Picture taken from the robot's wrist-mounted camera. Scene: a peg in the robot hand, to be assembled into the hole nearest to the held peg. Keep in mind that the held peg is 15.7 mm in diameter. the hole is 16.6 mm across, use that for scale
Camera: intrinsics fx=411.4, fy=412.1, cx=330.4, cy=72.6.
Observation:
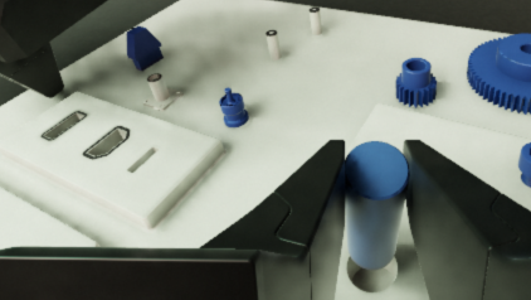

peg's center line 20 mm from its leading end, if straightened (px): [368, 206]
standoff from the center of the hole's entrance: 10.4 mm

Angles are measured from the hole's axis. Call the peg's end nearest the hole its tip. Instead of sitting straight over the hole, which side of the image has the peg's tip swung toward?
Left

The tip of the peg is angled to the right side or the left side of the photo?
It is angled to the left side.

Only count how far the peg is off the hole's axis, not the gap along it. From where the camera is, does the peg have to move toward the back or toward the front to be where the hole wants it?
front

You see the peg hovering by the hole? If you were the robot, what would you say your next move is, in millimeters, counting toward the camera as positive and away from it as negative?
+1.5 mm

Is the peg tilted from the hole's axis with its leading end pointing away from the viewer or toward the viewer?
away

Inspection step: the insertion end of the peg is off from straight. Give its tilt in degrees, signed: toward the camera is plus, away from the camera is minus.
-12°
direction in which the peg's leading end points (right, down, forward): [0.05, 0.68, 0.73]
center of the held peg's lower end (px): [371, 244]
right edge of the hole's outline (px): [397, 265]
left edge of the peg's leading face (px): [347, 245]
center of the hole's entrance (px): [371, 266]
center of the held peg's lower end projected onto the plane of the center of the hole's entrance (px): [372, 262]
